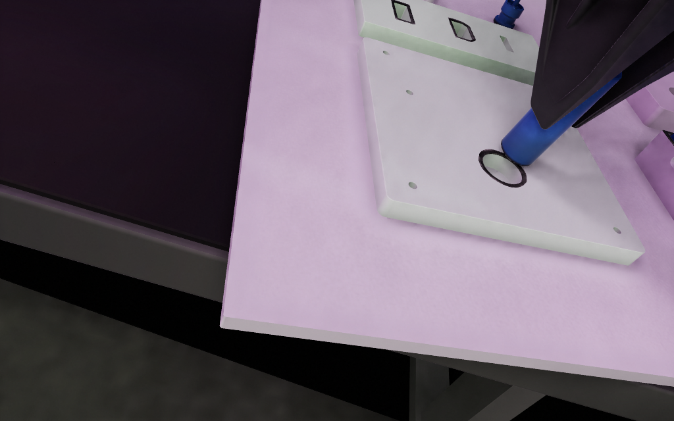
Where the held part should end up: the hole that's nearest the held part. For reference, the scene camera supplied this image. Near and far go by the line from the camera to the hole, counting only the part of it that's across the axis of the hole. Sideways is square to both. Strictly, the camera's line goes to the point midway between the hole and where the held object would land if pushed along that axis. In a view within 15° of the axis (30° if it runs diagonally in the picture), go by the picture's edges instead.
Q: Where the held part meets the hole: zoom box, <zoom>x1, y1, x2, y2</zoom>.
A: <zoom>460, 80, 580, 200</zoom>
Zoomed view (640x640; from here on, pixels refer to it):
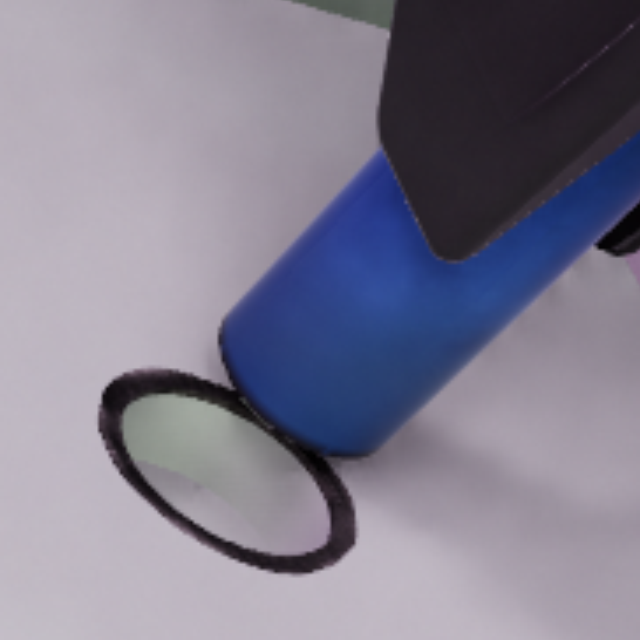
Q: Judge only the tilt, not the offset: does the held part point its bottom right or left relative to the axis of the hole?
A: Left
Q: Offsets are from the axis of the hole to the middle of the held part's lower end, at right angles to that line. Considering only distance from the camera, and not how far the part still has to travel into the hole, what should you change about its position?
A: Move it closer to the camera
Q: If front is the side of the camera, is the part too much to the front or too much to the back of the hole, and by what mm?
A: Too much to the back, 13.1 mm.
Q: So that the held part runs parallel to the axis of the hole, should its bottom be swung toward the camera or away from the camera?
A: Toward
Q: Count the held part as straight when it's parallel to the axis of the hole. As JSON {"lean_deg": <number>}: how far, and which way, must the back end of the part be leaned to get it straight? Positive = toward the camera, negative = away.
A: {"lean_deg": -5}
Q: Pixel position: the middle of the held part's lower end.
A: (301, 382)
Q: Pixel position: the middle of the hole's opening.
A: (228, 469)
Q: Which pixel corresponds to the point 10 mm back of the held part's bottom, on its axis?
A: (381, 300)
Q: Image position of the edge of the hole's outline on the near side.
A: (190, 520)
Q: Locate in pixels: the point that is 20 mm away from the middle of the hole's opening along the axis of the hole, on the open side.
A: (378, 270)
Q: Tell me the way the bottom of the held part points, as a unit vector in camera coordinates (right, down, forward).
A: [-0.35, 0.54, 0.76]
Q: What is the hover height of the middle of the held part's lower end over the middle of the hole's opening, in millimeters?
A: 2.4
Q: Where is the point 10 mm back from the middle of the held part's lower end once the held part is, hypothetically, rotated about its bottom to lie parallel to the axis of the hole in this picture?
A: (373, 286)
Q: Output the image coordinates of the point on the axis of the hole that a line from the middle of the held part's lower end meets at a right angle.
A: (245, 447)
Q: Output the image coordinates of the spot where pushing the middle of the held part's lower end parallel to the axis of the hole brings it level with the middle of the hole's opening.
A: (285, 404)
